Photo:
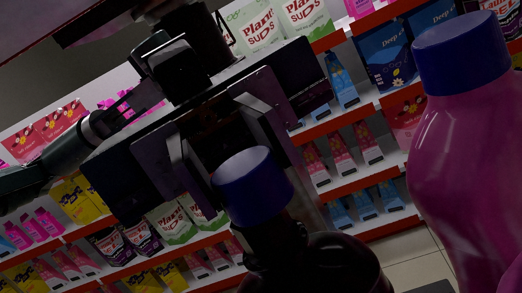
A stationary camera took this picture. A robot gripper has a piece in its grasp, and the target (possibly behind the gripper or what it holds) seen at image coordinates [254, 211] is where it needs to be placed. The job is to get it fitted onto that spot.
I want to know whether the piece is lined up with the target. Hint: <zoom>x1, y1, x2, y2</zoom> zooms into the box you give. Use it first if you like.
<zoom>200, 150, 310, 260</zoom>
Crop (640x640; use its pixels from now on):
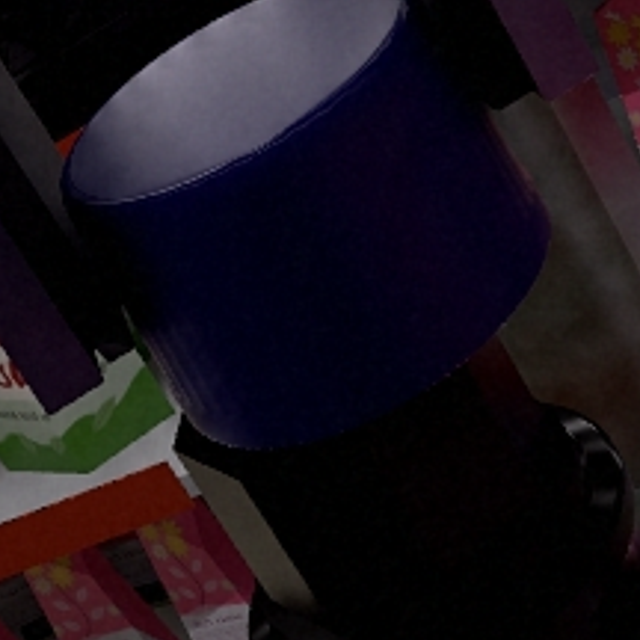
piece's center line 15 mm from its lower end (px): [260, 130]
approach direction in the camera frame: [0.46, 0.82, 0.35]
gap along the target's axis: 1.9 mm
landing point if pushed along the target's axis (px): [377, 324]
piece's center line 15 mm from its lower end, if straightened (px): [262, 131]
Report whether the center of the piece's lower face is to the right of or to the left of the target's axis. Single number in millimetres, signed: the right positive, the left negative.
4.8
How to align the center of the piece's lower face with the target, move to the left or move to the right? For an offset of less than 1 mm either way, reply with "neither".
left
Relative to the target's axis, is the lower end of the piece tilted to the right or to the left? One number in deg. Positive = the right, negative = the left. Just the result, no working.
0
